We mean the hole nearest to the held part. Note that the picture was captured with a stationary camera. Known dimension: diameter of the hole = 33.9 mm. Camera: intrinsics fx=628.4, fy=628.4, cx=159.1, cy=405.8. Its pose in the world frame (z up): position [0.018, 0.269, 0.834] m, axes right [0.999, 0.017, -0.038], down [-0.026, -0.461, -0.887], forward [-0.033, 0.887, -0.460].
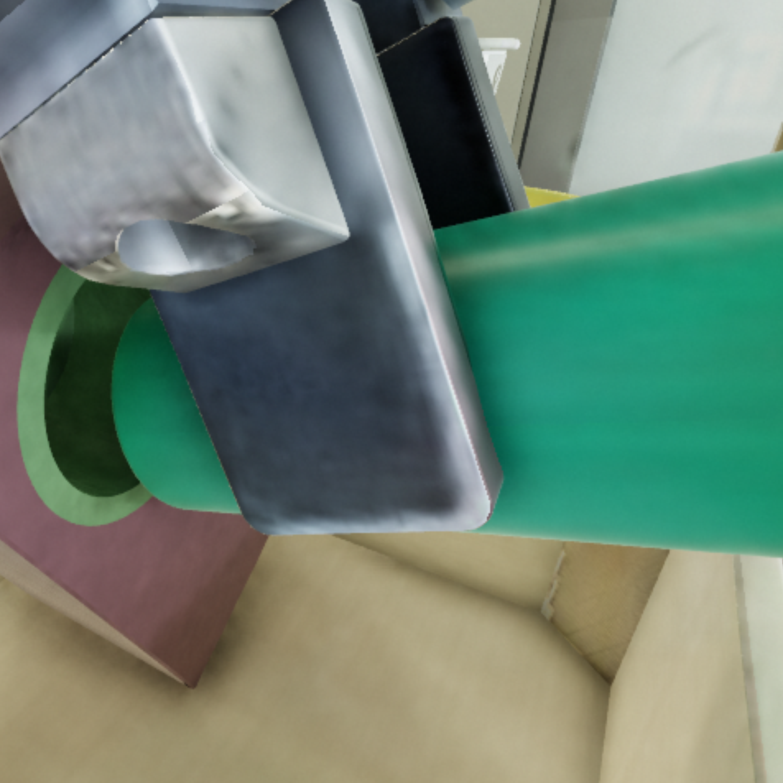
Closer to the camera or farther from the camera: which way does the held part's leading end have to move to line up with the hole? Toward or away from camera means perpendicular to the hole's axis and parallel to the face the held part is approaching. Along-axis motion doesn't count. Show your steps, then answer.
Leading end at (184, 399), hole at (137, 372)
Gap along the axis ≈ 5.0 mm
Pushed straight in, it lands at (154, 390)
Its miss has a component of 20.8 px farther from the camera
Scale that way ≈ 4.2 px/mm
Offset = 20.8 / 4.2 = 5.0 mm
=> Closer

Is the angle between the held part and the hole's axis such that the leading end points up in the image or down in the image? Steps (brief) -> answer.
Leading end at (184, 399)
50 mm back along its center line: (666, 355)
If it were straight, that would be at (644, 531)
The difference has a component of 167.3 px up in the image
At about 11.76 px/mm, that's 167.3 / 11.76 = 14.2 mm
Its rear end leans asin(14.2 / 50) = 16° that way, so its leading end points down in the image
=> Down

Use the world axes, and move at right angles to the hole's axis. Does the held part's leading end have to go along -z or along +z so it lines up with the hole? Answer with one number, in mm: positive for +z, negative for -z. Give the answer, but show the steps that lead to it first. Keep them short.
Move down in the image ≈ -1.7 mm, along [-0.29, -0.42, -0.86]
Move farther from the camera ≈ -5.0 mm, along [0.49, 0.70, -0.51]
z: -1.7 × -0.86 + -5.0 × -0.51 = 4.0 mm
=> 4.0

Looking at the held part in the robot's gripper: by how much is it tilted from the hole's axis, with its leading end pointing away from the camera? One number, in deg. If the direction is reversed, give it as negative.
10

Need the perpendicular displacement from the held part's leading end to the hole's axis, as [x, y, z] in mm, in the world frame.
[-1.9, -2.8, 4.0]

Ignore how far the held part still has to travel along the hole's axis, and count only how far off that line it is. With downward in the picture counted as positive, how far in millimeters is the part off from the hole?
+1.7 mm

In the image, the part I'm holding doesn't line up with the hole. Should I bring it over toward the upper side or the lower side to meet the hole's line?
upper

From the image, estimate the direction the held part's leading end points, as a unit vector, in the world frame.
[-0.77, 0.54, -0.33]
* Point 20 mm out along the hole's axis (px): (277, 410)
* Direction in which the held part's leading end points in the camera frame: [-0.75, 0.06, 0.66]
